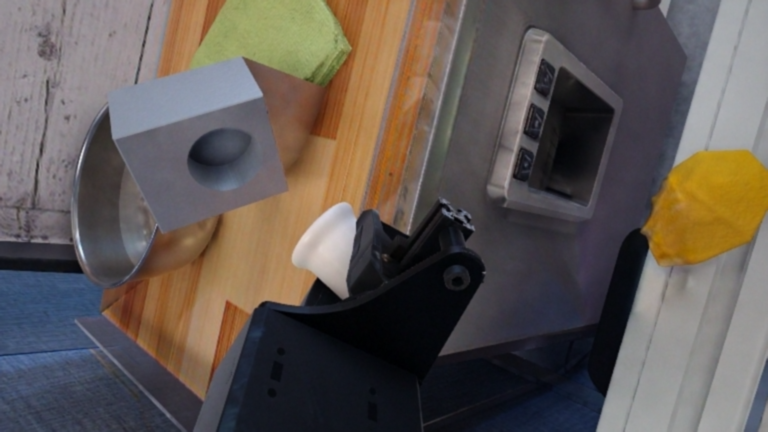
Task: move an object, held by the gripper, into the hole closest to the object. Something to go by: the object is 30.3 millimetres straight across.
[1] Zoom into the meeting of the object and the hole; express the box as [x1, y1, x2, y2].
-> [150, 80, 410, 340]
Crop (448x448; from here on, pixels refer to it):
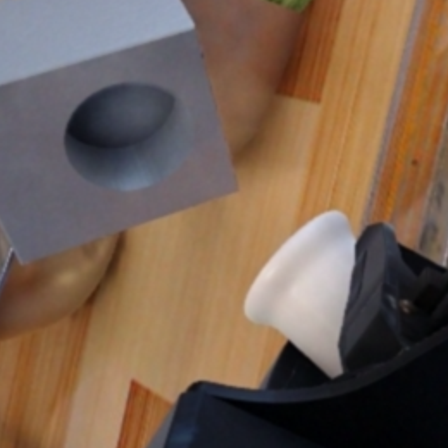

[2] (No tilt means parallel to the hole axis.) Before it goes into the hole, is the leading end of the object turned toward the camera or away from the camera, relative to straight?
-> toward

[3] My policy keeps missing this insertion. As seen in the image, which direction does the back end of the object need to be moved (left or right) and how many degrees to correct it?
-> Left, 22 degrees

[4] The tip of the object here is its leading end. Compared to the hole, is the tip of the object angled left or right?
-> Left.

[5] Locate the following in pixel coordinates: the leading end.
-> [291, 262]

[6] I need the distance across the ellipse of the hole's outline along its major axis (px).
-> 131 px

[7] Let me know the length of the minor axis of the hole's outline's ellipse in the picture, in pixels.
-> 107 px

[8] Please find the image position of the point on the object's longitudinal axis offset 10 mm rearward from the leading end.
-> [325, 292]

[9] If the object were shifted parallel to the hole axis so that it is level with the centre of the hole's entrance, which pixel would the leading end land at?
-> [224, 133]

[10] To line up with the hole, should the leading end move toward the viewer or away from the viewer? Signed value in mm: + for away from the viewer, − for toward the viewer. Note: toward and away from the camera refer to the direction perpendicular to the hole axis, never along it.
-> -9

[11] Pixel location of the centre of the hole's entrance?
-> [131, 138]

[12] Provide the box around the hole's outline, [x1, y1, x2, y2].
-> [64, 82, 194, 190]

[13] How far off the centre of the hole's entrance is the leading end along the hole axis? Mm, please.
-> 53 mm

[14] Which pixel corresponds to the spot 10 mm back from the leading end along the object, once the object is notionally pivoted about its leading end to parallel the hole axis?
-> [307, 291]
